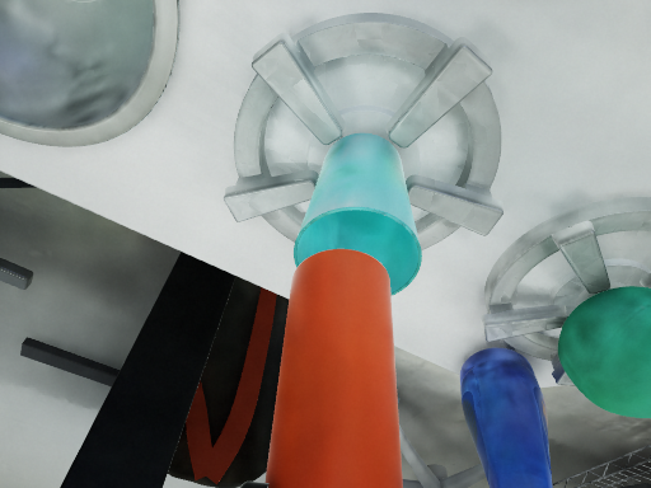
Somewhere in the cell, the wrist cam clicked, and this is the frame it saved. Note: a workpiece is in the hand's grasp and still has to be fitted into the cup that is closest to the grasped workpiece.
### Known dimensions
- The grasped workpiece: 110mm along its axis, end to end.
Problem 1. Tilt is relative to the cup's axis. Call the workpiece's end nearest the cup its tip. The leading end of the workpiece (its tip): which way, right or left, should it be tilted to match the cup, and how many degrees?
Right, 4.2°
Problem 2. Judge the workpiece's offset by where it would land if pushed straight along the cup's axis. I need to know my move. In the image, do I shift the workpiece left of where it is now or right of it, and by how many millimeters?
Right of it, 5 mm
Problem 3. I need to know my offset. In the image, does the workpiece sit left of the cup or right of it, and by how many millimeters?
Left of it, 5 mm
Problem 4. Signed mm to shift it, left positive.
-5 mm
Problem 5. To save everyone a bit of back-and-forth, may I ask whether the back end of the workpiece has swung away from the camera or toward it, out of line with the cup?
Away
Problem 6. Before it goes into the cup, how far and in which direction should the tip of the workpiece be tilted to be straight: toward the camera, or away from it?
1.8° away from the camera
